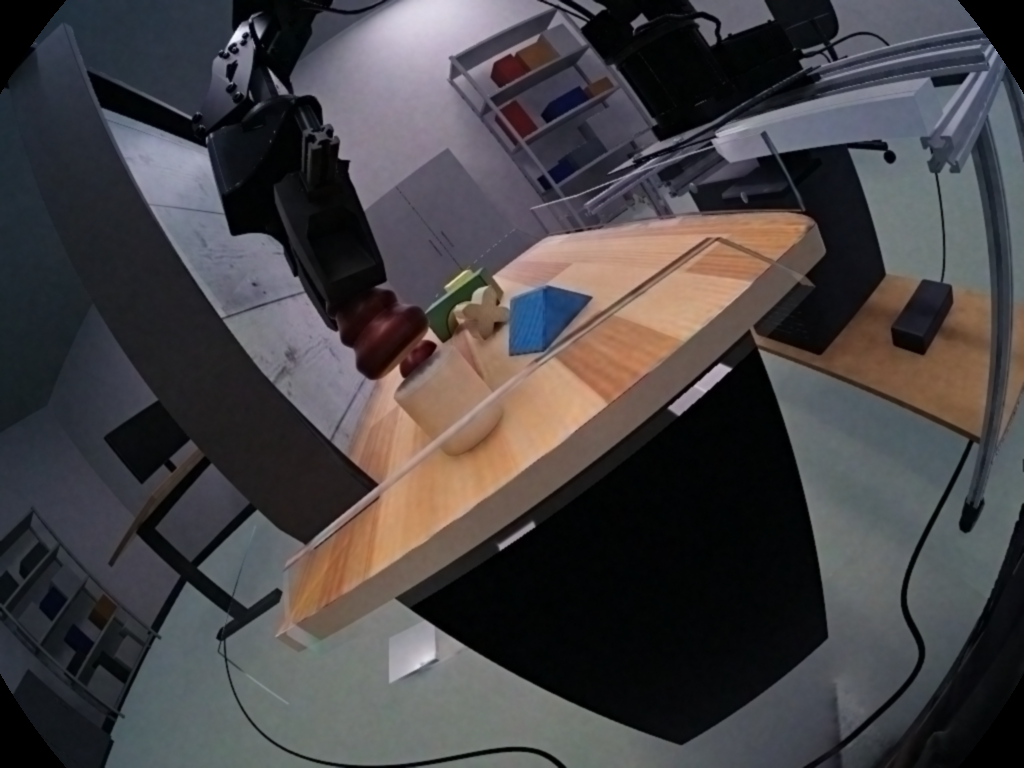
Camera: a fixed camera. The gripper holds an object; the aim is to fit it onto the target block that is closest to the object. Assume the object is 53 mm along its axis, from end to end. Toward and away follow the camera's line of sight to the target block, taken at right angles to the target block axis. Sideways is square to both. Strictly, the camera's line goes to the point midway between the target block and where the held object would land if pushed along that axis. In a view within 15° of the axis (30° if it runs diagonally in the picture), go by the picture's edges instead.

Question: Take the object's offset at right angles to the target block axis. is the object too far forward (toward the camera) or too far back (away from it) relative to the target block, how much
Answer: too far back, 10.2 mm
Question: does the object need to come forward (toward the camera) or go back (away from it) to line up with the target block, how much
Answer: forward, 10.2 mm
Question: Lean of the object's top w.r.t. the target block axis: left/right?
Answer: left
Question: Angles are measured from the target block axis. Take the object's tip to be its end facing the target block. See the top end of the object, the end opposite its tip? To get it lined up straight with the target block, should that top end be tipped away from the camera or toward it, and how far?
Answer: Toward the camera, 13 degrees.
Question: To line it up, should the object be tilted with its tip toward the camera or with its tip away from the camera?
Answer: Tilt it 13° with its tip away from the camera.
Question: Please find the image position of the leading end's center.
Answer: (404, 354)
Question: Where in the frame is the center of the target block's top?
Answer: (422, 370)
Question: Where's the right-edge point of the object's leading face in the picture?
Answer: (432, 325)
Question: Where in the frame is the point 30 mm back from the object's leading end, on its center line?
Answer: (350, 299)
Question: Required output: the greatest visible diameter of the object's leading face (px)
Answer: 80 px
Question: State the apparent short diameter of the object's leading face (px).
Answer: 8 px
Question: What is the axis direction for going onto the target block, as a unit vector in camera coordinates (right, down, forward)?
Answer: [0.59, 0.73, 0.35]
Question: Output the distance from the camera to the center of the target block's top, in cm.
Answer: 14.5 cm
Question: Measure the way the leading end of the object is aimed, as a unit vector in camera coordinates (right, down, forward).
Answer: [0.71, 0.70, 0.13]
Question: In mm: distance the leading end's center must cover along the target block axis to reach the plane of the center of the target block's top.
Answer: 7.3 mm
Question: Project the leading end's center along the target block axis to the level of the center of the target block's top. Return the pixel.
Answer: (416, 368)
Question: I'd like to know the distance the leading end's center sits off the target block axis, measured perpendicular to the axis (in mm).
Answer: 10.3 mm
